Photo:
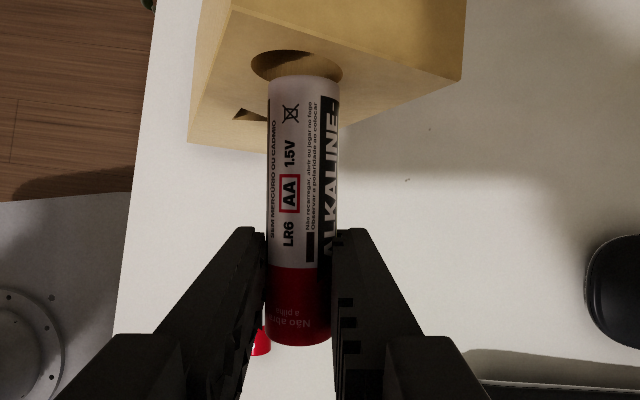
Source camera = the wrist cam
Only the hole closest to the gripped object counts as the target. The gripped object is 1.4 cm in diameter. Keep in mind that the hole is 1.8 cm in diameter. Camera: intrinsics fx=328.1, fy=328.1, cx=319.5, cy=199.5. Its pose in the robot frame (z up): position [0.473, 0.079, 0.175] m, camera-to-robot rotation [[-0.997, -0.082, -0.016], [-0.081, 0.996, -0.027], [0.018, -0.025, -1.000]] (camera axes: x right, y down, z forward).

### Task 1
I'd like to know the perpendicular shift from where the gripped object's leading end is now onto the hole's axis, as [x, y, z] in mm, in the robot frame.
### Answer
[1.5, 0.0, -0.1]
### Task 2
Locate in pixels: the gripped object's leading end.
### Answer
(304, 84)
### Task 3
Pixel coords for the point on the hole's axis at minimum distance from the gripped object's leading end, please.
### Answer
(296, 84)
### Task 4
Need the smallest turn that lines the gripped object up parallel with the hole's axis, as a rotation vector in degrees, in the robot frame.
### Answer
[3, 0, -4]
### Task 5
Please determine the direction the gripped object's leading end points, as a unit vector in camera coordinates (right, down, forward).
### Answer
[0.02, -1.00, -0.03]
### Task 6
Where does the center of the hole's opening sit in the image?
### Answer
(297, 72)
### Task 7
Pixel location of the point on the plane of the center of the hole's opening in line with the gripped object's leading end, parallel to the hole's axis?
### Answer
(305, 72)
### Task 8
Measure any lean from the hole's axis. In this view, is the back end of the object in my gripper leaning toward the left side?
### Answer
No
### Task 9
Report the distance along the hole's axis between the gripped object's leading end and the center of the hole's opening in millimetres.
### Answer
2 mm
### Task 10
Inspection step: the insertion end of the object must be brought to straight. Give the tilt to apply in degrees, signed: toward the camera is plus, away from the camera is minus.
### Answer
-3°
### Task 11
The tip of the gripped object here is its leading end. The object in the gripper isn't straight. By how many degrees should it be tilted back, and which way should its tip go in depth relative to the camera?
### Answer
3°, tip away from the camera
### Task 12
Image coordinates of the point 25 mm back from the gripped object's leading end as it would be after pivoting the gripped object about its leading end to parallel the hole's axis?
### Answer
(293, 212)
